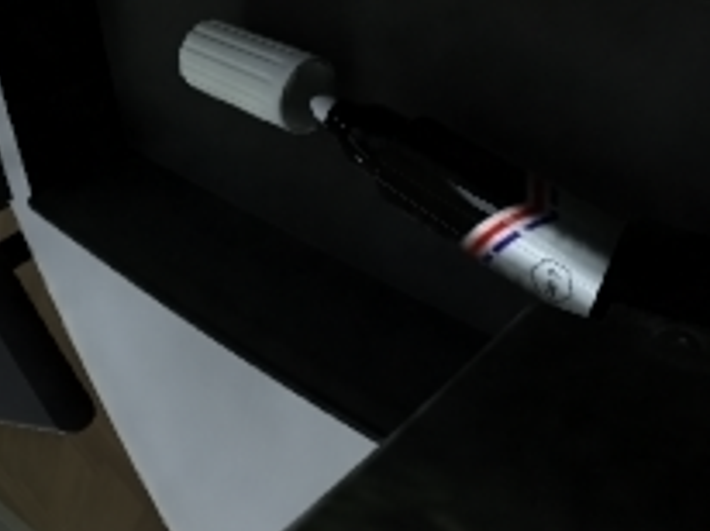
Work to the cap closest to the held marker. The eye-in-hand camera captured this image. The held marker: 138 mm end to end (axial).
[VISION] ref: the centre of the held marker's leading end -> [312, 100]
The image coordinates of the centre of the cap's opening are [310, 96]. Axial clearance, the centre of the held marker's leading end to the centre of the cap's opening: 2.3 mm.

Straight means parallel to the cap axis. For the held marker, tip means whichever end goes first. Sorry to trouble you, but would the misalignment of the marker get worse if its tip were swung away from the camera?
No

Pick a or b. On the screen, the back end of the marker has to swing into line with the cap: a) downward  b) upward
b

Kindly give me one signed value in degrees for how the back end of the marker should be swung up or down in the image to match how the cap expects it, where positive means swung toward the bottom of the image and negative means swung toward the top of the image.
-8°
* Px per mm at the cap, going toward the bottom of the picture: 5.9
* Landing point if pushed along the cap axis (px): [303, 96]
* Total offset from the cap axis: 1.8 mm
